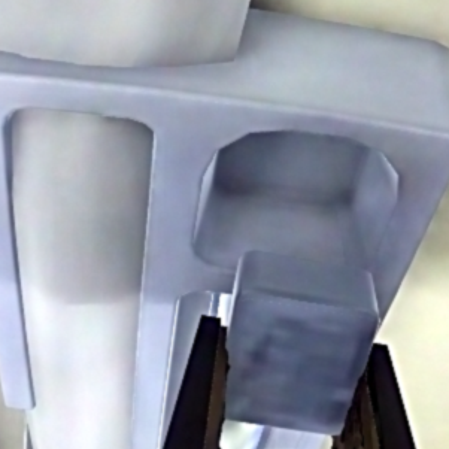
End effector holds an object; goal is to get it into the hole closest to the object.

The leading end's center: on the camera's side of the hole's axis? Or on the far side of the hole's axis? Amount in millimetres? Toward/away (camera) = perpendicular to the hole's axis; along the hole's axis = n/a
Far side, 23 mm

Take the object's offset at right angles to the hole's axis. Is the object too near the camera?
No

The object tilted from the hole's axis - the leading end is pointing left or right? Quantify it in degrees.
0 degrees

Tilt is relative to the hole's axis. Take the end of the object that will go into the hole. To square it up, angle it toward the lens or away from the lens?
Toward the lens

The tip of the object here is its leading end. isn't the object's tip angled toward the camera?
no

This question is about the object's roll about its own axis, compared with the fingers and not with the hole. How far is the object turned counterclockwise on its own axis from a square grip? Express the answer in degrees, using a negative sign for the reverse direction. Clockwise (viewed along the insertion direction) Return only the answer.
0

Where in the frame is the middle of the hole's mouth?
(294, 220)

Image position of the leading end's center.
(293, 320)

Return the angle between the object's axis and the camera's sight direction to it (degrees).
33 degrees

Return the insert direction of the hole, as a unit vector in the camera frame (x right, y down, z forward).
[-0.01, -0.78, 0.62]

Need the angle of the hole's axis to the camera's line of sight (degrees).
46 degrees

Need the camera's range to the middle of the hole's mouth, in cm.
15.5 cm

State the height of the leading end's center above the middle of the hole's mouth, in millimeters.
8 mm

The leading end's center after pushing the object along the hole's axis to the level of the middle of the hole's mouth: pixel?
(292, 292)
